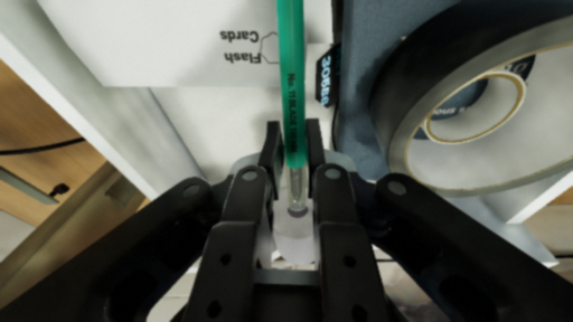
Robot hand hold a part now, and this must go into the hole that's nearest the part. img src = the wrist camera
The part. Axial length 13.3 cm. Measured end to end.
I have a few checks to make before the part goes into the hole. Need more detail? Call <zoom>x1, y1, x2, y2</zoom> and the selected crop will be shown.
<zoom>240, 140, 360, 260</zoom>
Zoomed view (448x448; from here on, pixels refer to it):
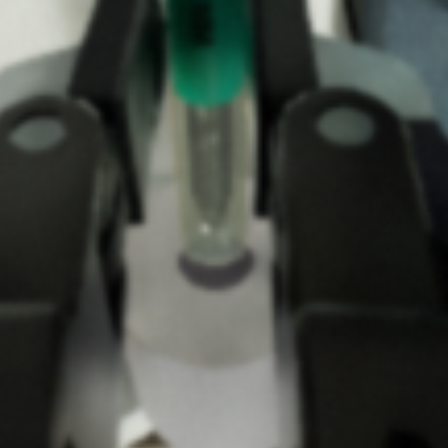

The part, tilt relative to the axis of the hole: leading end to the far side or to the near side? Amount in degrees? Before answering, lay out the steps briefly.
Leading end at (214, 256)
50 mm back along its center line: (207, 57)
If it were straight, that would be at (198, 74)
The difference has a component of 17.2 px to the far side
At about 4.26 px/mm, that's 17.2 / 4.26 = 4.0 mm
Its rear end leans asin(4.0 / 50) = 5° that way, so its leading end points to the near side
Answer: Near side, 5°

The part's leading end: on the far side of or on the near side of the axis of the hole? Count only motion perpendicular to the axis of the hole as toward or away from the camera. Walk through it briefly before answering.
Leading end at (214, 256), hole at (216, 260)
Gap along the axis ≈ 4.6 mm
Pushed straight in, it lands at (215, 269)
Its miss has a component of 8.3 px to the near side
Scale that way ≈ 4.21 px/mm
Offset = 8.3 / 4.21 = 2.0 mm
Answer: Near side
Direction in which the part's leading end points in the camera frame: [0.06, 0.79, 0.62]
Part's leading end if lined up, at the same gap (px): (215, 248)
